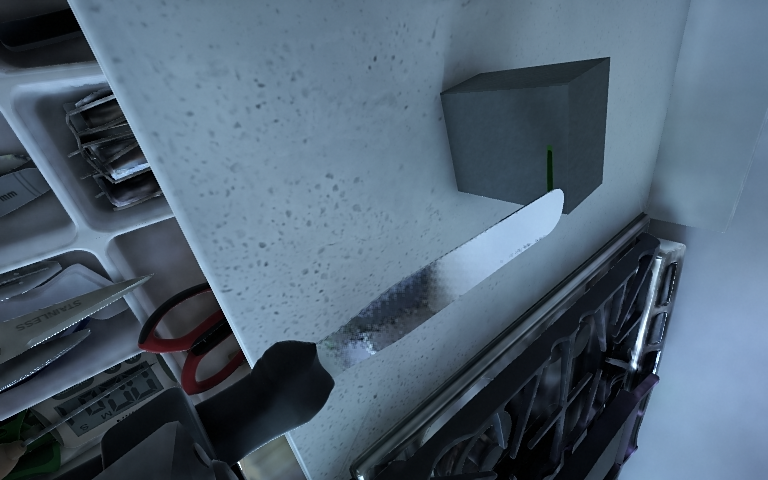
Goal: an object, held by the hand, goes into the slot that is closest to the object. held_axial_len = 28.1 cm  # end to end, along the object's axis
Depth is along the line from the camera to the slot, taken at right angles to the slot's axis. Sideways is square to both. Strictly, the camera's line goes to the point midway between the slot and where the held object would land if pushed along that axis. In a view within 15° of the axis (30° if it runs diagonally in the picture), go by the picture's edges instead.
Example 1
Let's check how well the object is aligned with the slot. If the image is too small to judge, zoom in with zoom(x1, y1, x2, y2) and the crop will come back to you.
zoom(340, 120, 610, 390)
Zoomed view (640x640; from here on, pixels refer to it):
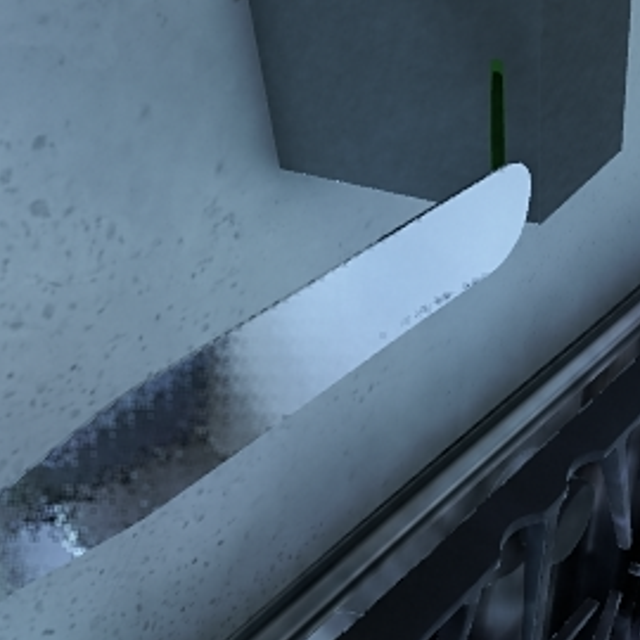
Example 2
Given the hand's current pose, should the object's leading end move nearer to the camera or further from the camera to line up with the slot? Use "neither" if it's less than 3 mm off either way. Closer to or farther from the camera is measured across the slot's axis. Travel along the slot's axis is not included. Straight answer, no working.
neither
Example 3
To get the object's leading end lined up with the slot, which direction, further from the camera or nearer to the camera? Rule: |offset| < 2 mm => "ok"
ok
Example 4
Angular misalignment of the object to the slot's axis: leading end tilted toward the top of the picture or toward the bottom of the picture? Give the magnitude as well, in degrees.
5.8° down
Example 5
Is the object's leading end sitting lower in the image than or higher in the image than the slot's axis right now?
lower
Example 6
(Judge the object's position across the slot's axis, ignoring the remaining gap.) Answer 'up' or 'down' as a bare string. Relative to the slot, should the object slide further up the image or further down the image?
up
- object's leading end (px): [527, 201]
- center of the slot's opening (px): [497, 131]
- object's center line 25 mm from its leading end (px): [457, 247]
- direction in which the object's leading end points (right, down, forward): [0.81, -0.43, 0.39]
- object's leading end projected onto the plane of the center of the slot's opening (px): [552, 179]
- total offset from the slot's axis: 1.7 cm
